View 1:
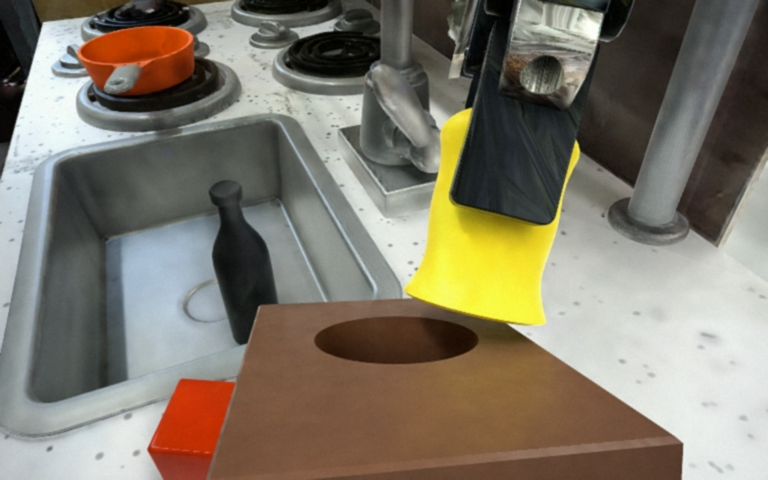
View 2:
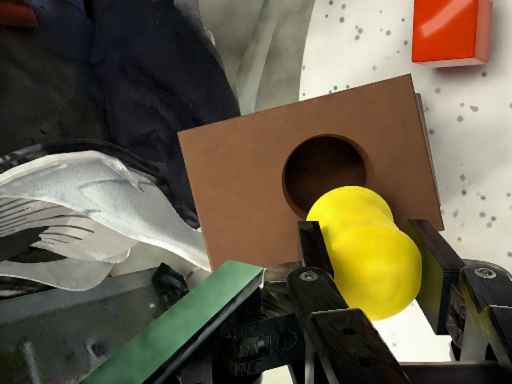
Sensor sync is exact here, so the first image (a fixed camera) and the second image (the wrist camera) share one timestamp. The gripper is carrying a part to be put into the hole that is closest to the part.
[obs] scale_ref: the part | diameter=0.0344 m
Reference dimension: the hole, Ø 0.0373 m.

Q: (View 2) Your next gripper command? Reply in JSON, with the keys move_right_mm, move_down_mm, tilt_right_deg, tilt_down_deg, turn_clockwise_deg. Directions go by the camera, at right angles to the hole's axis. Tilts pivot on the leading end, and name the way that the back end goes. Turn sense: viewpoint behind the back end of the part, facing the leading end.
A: {"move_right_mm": -8.1, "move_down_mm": -18.1, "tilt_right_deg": -5, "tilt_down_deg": -12, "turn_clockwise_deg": 0}
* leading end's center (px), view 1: x=472, y=306
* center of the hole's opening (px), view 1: x=396, y=336
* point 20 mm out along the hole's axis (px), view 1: x=395, y=250
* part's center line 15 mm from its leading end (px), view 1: x=486, y=245
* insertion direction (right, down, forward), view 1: [0.01, 0.99, 0.11]
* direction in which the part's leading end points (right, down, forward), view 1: [-0.21, 0.98, 0.03]
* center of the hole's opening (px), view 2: x=328, y=180
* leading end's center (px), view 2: x=349, y=227
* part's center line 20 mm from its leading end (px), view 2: x=358, y=248
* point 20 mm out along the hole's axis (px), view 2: x=330, y=183
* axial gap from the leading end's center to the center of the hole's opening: 5.2 mm
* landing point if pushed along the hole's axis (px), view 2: x=347, y=225
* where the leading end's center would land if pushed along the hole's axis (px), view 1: x=472, y=327
